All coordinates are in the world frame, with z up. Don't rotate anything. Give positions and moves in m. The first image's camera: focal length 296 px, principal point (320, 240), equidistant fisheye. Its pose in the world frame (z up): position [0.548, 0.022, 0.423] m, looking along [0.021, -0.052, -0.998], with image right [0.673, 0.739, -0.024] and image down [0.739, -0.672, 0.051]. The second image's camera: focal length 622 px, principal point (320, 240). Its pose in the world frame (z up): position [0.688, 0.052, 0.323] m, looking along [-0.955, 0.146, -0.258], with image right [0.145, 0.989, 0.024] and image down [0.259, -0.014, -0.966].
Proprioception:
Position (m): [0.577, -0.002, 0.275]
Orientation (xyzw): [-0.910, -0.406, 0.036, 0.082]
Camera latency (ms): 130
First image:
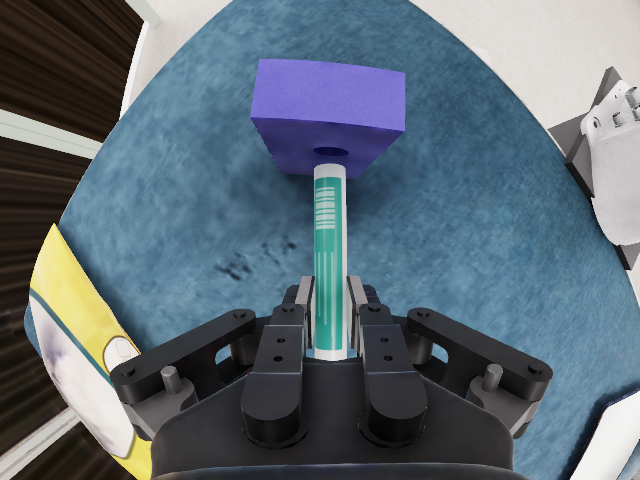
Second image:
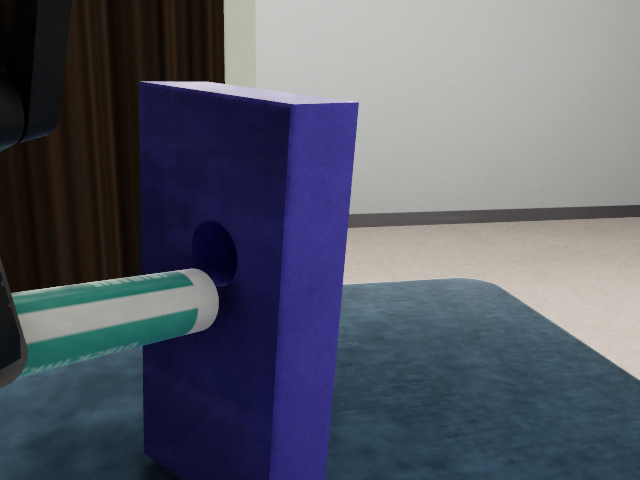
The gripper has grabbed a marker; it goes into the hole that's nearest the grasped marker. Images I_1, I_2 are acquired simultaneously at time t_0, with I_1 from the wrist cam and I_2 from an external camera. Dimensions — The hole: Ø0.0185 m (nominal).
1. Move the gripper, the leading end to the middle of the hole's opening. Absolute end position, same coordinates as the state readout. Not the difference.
[0.572, 0.003, 0.287]
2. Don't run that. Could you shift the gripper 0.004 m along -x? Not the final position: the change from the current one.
[-0.004, 0.000, 0.000]
